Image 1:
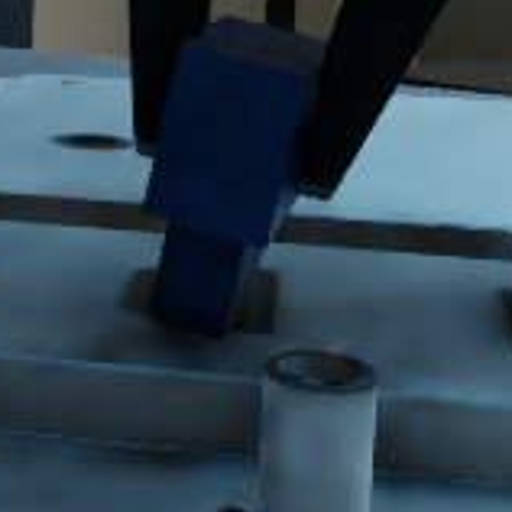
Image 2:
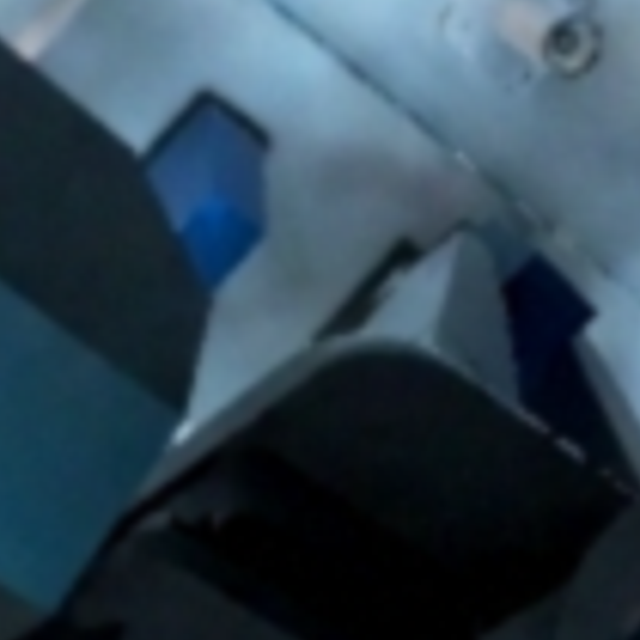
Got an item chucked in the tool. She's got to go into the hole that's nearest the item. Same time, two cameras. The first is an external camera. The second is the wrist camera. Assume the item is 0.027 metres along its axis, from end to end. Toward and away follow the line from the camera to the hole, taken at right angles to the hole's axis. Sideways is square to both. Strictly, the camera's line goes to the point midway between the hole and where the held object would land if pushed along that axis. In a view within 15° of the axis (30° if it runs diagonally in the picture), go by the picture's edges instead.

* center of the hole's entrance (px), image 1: (201, 294)
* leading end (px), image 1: (199, 302)
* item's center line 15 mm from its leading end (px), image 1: (235, 159)
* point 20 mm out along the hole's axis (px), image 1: (210, 106)
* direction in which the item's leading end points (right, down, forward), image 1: [-0.19, 0.96, 0.22]
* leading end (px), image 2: (438, 278)
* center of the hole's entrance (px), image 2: (385, 330)
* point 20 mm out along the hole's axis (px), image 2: (443, 403)
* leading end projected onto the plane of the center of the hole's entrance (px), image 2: (432, 272)
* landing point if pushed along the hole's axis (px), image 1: (198, 322)

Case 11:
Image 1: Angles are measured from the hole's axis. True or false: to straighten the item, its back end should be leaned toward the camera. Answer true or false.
false

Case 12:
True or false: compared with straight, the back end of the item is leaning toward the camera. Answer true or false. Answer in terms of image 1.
true

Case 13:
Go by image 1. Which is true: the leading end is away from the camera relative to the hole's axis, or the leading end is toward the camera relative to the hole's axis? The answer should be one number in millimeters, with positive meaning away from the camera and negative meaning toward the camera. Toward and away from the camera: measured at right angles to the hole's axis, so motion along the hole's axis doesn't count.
-10.2

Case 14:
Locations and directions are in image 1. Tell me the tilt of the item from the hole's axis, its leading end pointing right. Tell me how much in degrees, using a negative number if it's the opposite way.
-10.3
